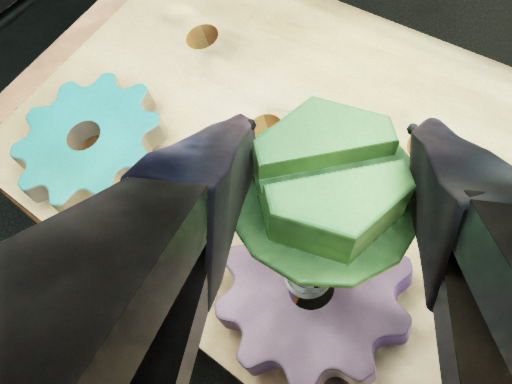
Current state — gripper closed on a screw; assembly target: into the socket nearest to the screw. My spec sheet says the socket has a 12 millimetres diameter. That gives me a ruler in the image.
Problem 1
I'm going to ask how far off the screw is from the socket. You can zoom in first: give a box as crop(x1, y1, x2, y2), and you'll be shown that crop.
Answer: crop(210, 220, 350, 360)
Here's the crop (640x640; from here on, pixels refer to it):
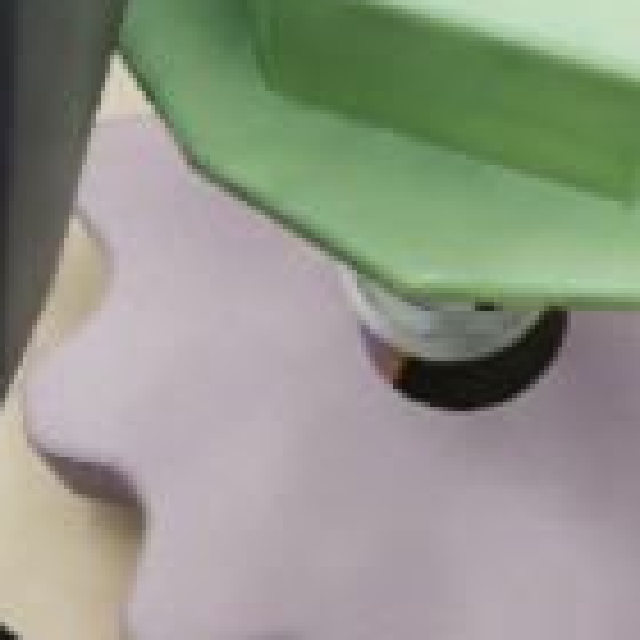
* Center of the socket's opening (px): (462, 308)
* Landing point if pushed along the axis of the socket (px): (455, 316)
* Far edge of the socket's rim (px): (428, 216)
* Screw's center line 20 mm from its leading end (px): (464, 129)
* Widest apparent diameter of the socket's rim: 210 px
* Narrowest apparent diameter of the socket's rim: 197 px

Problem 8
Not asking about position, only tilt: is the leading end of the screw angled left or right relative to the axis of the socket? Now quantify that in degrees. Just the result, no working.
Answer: 10° left
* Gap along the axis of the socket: 7.9 mm

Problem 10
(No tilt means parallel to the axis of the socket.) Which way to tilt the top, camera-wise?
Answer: Away from the camera.
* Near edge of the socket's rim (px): (497, 404)
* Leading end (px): (436, 266)
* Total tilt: 12°
